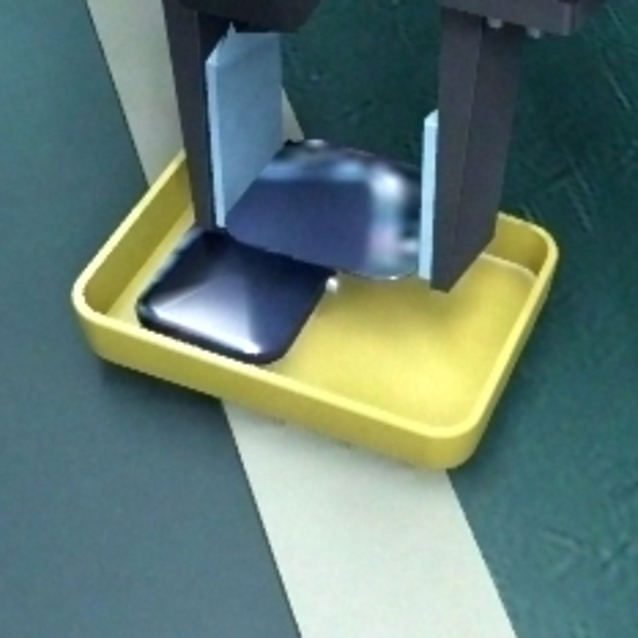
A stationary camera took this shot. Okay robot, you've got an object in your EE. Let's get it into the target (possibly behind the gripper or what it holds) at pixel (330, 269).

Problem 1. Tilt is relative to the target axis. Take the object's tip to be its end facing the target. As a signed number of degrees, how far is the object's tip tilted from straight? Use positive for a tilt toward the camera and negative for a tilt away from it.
+4°
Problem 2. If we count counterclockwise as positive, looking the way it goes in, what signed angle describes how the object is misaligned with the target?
-2°
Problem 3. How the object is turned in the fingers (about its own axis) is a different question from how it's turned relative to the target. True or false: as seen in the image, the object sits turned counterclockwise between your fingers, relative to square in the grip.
False
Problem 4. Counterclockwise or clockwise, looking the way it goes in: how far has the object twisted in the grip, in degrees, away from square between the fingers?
clockwise, 2 degrees
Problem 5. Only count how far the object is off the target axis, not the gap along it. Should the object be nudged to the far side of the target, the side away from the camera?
No
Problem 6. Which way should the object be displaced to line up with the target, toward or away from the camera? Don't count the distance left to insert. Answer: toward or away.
toward
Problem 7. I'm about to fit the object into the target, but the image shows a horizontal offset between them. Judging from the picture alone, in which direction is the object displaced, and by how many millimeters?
Right, 4.2 mm.
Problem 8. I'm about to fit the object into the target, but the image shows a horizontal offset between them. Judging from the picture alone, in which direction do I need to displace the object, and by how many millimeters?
Left, 4.2 mm.
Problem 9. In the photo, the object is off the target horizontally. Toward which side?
The right side
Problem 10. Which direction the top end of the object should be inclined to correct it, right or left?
It should be inclined to the right.
